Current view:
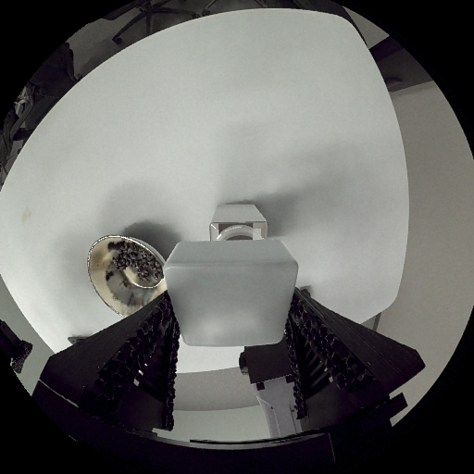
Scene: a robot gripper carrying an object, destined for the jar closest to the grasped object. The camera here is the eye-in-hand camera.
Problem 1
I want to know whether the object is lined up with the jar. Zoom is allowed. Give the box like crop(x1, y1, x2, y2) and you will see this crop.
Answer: crop(150, 150, 370, 370)
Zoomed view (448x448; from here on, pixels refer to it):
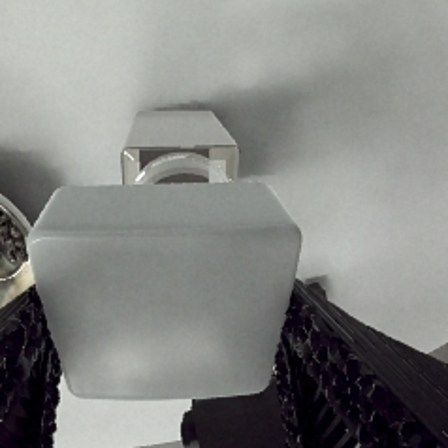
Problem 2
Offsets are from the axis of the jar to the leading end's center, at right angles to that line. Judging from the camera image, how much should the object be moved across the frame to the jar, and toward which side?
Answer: 8.6 mm toward the right
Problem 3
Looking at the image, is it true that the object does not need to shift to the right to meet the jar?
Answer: No
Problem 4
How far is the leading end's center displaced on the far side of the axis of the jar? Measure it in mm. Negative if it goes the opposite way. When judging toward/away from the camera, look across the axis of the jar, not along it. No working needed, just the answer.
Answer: -12.6
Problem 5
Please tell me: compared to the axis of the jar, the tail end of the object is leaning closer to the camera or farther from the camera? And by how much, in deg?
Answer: 2° farther
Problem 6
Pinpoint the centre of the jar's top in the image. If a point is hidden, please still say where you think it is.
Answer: (184, 221)
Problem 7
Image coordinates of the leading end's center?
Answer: (165, 276)
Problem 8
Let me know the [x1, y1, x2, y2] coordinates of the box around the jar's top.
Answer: [127, 166, 240, 268]
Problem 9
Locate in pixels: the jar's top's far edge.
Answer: (188, 268)
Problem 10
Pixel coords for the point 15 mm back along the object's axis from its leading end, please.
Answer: (166, 311)
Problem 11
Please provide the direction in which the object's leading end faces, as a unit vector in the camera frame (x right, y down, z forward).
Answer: [-0.05, -0.37, 0.93]
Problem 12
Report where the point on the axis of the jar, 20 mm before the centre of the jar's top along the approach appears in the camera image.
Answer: (187, 243)
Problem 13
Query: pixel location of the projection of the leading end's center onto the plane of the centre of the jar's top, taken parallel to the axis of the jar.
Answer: (163, 197)
